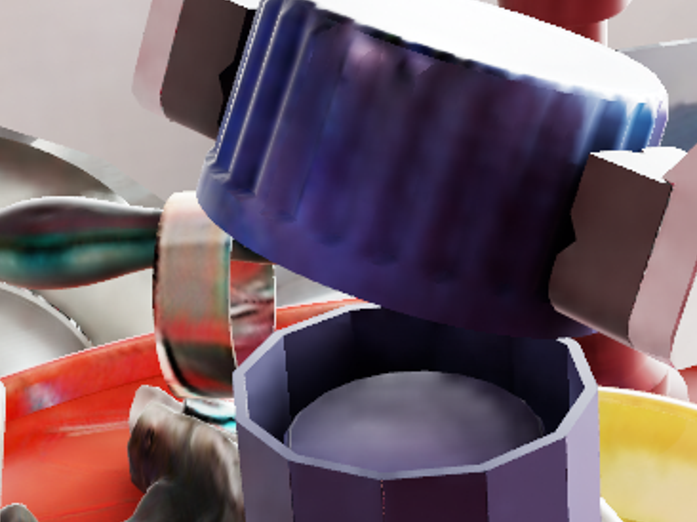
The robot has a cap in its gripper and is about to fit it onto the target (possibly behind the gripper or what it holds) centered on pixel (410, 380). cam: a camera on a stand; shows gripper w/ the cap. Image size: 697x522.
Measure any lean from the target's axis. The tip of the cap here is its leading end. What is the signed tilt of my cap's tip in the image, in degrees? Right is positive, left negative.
-20°

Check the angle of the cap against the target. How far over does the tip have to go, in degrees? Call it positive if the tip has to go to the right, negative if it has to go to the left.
+20°

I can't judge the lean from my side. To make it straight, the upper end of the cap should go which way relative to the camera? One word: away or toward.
toward
